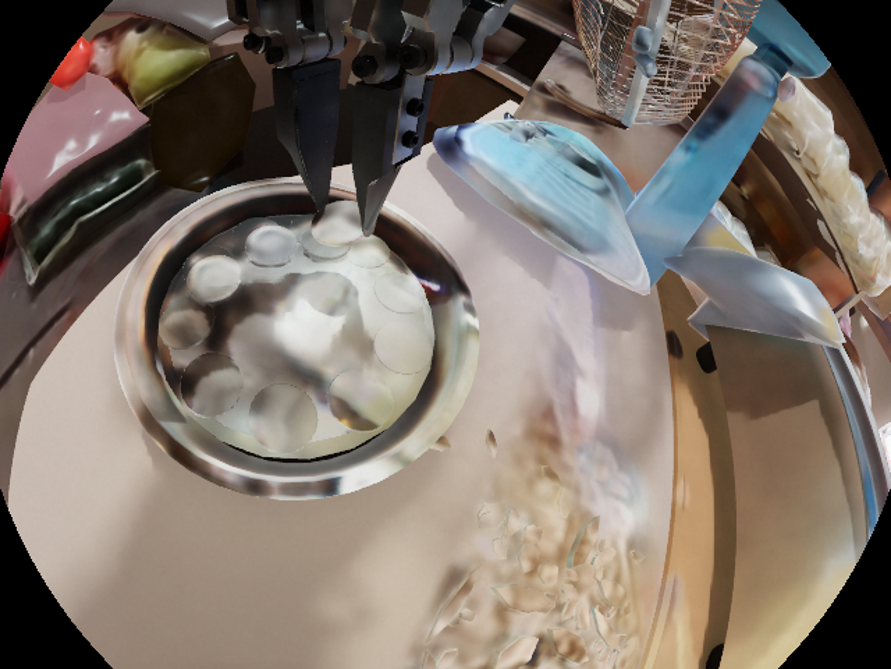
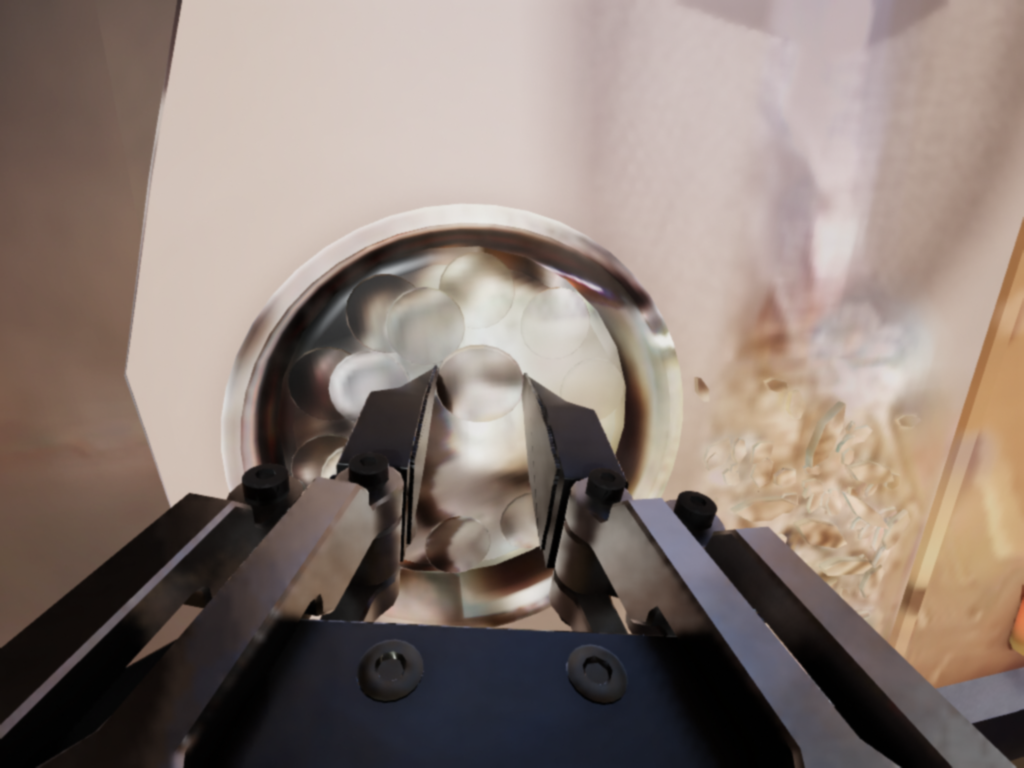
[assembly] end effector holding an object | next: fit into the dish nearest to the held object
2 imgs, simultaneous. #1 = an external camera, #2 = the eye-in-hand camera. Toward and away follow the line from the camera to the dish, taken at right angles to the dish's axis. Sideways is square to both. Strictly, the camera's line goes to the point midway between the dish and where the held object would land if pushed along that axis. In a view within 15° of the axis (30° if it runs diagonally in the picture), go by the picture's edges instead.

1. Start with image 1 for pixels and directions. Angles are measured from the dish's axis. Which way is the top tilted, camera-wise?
Toward the camera.
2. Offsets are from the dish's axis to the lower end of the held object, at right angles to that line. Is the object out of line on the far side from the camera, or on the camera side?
On the far side from the camera, 22 mm.
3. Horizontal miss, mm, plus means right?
13 mm
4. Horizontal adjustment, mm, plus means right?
-13 mm
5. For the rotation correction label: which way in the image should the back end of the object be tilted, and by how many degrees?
Right, 16°
